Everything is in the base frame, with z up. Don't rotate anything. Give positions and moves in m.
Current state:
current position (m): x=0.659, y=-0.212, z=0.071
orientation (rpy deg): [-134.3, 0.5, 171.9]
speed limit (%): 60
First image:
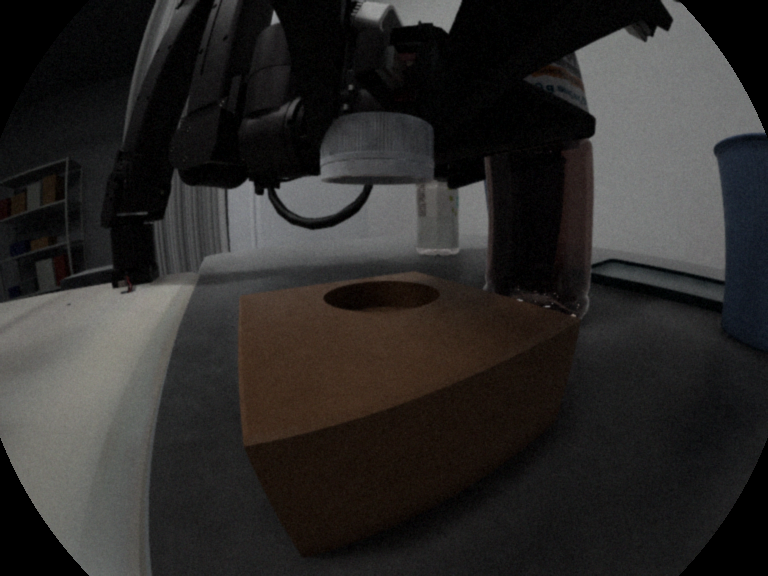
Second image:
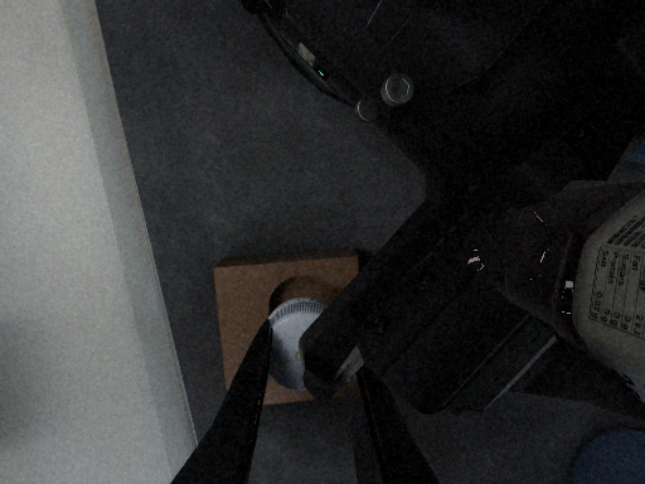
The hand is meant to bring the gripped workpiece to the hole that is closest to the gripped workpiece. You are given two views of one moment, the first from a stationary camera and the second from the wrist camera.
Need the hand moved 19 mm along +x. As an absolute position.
x=0.678, y=-0.212, z=0.071
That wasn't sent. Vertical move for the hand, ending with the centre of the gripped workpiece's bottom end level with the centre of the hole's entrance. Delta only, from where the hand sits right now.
x=0.000, y=0.000, z=-0.031
